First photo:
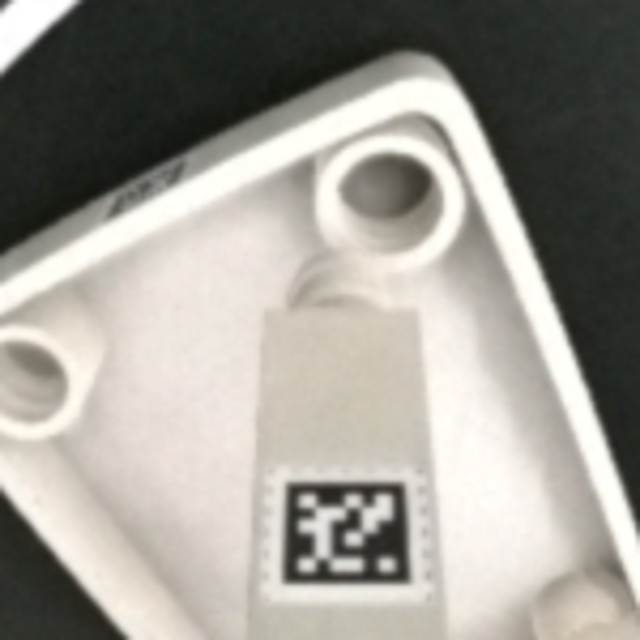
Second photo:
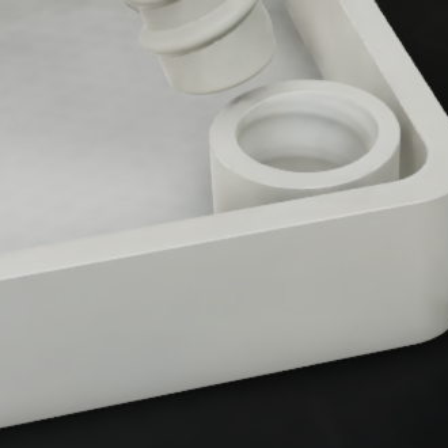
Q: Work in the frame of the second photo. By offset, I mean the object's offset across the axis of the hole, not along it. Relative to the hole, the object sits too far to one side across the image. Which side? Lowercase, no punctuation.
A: left
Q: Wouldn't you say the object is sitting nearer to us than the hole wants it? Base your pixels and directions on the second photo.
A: No
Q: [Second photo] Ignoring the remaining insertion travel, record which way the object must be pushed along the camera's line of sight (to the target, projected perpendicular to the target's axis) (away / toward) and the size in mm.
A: Toward, 14 mm
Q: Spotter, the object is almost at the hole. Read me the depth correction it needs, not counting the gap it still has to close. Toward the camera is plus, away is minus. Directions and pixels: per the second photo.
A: +14 mm
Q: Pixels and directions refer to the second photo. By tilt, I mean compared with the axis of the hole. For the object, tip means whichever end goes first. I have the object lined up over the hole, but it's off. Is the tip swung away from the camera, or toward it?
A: Toward the camera.
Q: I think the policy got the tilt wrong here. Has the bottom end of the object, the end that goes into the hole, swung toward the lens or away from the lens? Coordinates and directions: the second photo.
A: toward
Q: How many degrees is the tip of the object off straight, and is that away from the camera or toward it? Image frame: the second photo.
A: 4°, toward the camera
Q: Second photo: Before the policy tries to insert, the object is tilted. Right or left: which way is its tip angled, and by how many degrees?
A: Right, 16 degrees
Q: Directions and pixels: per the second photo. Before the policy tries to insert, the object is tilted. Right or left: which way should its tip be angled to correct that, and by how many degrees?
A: Left, 16 degrees
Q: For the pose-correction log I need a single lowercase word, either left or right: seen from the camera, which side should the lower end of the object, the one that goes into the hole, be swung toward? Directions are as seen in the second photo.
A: left
